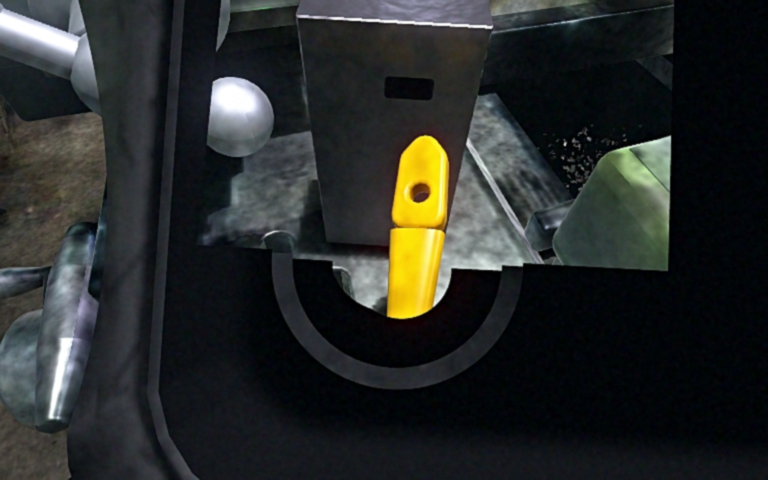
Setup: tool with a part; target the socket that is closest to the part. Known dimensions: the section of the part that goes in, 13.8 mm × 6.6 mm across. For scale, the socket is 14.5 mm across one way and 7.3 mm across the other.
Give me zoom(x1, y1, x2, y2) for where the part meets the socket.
zoom(250, 0, 540, 290)
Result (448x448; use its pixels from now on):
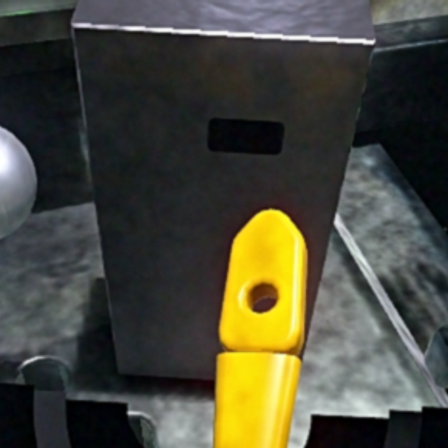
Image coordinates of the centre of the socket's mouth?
x=245, y=136
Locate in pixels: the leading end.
x=273, y=216
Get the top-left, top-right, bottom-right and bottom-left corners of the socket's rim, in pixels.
x=208, y=117, x=285, y=122, x=281, y=155, x=207, y=151
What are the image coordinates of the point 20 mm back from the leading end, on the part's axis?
x=262, y=320
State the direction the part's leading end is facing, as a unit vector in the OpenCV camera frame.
[0.12, -0.95, 0.30]
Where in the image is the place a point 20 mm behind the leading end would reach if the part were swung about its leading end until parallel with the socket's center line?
x=273, y=299
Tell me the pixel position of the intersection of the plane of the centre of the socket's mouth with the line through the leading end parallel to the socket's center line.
x=273, y=153
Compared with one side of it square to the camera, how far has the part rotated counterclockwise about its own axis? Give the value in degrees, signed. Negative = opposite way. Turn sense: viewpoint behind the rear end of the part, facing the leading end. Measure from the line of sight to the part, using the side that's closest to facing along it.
13
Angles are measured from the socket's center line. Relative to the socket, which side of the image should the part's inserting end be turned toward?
Left
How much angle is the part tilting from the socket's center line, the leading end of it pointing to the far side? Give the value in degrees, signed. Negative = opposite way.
-19
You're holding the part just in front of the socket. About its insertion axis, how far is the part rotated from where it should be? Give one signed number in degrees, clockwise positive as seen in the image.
-15°
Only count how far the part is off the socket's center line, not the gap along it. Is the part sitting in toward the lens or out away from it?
out
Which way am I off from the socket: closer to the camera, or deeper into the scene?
Deeper into the scene.
